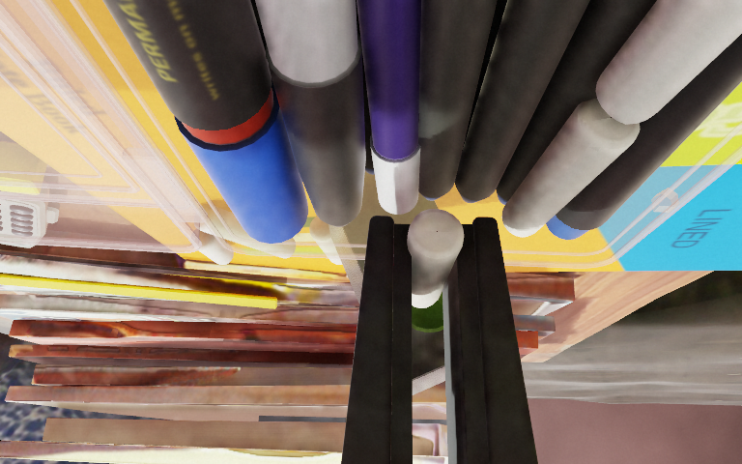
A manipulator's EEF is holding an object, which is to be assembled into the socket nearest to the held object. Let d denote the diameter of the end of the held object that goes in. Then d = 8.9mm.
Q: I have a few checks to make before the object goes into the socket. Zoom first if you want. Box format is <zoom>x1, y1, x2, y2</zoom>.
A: <zoom>320, 200, 480, 360</zoom>
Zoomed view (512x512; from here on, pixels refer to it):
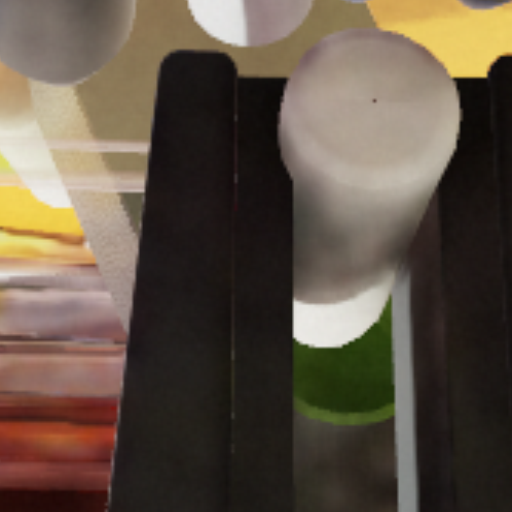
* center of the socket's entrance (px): (346, 317)
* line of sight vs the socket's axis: 15°
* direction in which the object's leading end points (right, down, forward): [0.01, 0.35, 0.94]
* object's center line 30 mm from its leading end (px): (363, 144)
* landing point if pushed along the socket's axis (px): (317, 310)
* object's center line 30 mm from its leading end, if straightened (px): (365, 142)
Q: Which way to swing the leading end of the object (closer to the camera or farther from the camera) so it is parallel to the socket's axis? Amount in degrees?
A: 0°
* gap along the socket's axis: 5.3 mm
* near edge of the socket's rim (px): (318, 409)
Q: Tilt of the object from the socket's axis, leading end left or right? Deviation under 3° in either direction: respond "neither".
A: neither
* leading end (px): (323, 290)
